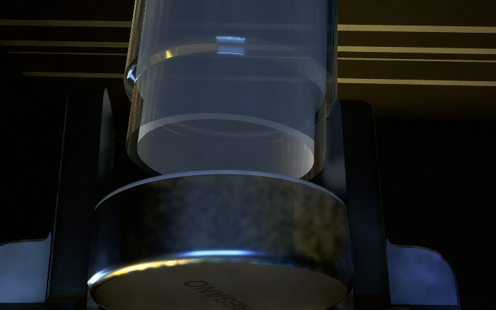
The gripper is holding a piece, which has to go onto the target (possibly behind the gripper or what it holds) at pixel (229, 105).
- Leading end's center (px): [221, 221]
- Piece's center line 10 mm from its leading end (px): [221, 277]
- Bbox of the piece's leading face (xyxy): [92, 168, 348, 258]
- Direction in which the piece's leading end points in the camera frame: [-0.03, -0.91, 0.42]
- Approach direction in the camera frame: [0.06, -0.93, 0.37]
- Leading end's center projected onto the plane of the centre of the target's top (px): [231, 85]
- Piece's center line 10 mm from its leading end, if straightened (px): [217, 277]
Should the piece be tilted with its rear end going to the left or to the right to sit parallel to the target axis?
Left
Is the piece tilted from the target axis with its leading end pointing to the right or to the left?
Left
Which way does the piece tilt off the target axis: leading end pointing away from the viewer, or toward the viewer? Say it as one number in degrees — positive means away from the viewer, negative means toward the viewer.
3
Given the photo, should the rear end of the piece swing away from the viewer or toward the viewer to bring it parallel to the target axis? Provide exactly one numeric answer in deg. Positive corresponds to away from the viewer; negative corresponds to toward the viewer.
3
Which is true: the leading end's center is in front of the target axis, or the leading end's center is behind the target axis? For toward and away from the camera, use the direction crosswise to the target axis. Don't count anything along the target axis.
In front
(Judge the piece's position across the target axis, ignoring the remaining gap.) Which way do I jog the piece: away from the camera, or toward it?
away
